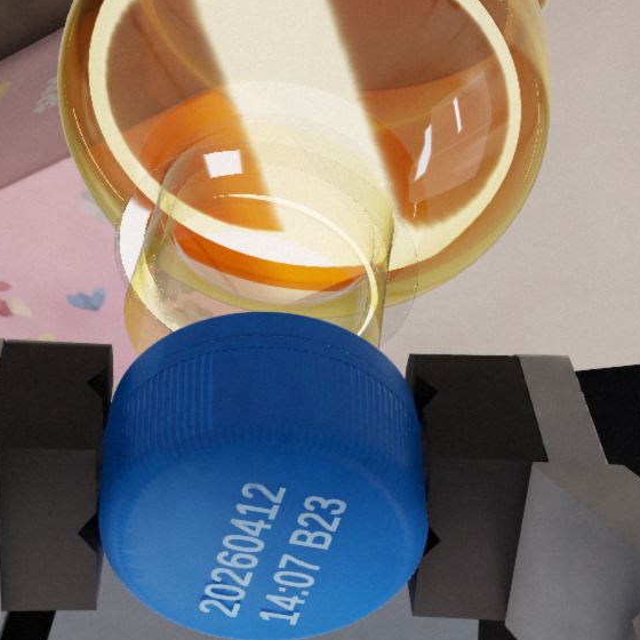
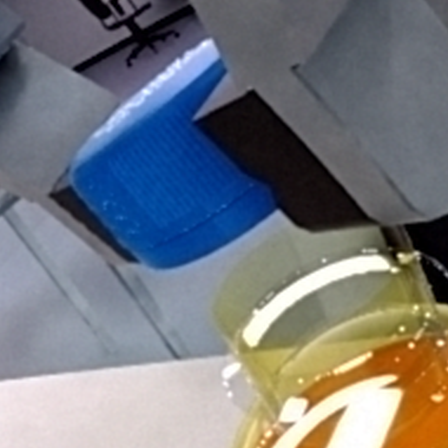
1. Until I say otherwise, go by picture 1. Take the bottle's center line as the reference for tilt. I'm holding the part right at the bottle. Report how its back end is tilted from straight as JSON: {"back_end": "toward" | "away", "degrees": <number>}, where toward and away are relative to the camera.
{"back_end": "toward", "degrees": 4}
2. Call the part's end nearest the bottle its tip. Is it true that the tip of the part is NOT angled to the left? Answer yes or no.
no
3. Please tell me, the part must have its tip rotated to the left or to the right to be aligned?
To the right.
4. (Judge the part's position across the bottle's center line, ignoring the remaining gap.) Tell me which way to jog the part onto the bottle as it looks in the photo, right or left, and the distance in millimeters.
Left, 3.0 millimeters
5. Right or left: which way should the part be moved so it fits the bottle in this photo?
left
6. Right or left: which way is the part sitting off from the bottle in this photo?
right
